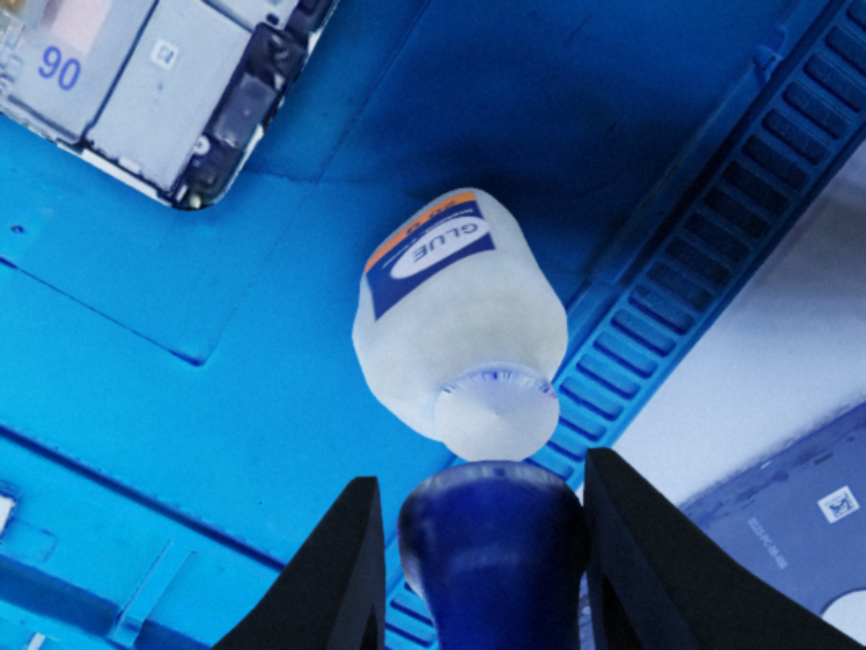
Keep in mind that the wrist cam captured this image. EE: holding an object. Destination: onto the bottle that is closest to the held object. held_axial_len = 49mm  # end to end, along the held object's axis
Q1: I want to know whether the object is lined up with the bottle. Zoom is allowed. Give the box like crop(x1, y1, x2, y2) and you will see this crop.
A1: crop(230, 170, 710, 650)
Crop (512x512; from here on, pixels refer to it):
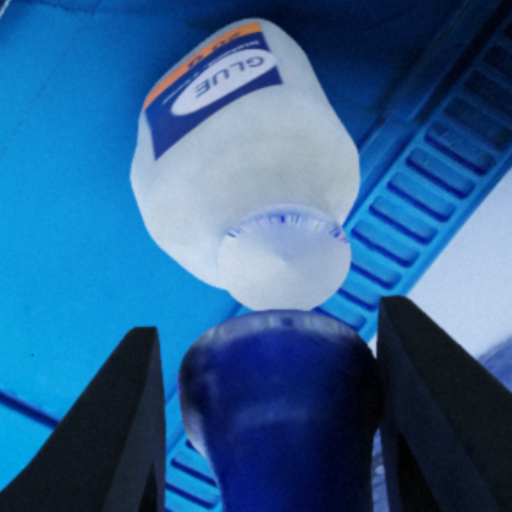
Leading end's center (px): (276, 376)
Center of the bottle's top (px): (283, 262)
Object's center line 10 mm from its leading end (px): (287, 445)
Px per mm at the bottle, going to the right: 7.6
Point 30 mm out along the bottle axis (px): (318, 397)
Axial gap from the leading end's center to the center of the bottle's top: 21.4 mm
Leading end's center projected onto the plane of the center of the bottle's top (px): (258, 283)
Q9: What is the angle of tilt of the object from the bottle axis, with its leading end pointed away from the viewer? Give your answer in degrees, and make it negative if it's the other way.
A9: -11
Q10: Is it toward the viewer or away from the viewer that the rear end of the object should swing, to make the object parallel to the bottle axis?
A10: Toward
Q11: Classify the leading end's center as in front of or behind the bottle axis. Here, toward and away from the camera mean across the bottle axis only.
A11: Behind
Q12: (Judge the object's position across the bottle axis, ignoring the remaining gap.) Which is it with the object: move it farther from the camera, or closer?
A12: Move it closer to the camera, 2.3 mm.
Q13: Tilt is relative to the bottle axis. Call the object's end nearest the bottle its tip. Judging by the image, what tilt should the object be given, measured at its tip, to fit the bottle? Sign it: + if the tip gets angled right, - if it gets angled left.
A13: -2°
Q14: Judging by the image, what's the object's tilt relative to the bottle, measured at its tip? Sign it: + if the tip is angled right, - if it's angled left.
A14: 2°
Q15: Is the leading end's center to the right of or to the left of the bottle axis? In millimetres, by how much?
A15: Left, 4.0 mm
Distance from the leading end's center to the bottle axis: 4.6 mm
